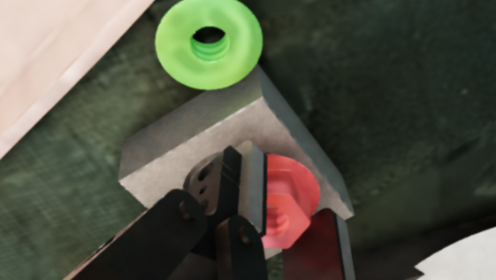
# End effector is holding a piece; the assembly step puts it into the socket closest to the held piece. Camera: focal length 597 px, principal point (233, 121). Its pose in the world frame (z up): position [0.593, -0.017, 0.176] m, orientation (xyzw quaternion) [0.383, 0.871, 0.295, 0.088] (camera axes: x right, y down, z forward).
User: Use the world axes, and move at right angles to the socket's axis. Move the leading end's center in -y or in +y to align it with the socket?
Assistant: -y
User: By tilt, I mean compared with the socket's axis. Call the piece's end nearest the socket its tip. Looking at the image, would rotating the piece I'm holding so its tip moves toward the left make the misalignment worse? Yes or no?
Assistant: No
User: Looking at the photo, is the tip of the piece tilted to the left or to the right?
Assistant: To the right.
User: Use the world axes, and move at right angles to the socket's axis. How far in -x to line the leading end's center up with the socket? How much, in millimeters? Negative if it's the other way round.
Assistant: -11.9
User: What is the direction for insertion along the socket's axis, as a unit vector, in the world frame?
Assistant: [0.00, 0.00, -1.00]
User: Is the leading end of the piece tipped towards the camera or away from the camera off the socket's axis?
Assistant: Away
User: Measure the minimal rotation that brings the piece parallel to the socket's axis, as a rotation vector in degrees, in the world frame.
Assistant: [-7, -6, 0]
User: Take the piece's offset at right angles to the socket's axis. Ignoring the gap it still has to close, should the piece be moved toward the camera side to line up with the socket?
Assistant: No
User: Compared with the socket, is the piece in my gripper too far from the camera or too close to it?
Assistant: It's too close to the camera.
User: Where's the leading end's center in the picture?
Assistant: (268, 193)
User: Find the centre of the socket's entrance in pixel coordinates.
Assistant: (238, 192)
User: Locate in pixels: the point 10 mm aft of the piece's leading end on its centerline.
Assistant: (267, 214)
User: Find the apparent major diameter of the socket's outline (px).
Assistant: 113 px
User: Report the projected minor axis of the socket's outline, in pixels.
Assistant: 84 px
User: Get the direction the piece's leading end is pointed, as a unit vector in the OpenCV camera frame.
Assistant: [0.08, -0.57, 0.81]
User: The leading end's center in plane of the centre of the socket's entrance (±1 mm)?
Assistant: No
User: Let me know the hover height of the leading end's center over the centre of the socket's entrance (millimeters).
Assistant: 9.5 mm
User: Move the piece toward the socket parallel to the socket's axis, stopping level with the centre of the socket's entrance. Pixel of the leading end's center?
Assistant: (265, 174)
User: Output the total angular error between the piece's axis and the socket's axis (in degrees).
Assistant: 8.7°
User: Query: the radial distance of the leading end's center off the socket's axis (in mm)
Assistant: 12.0 mm
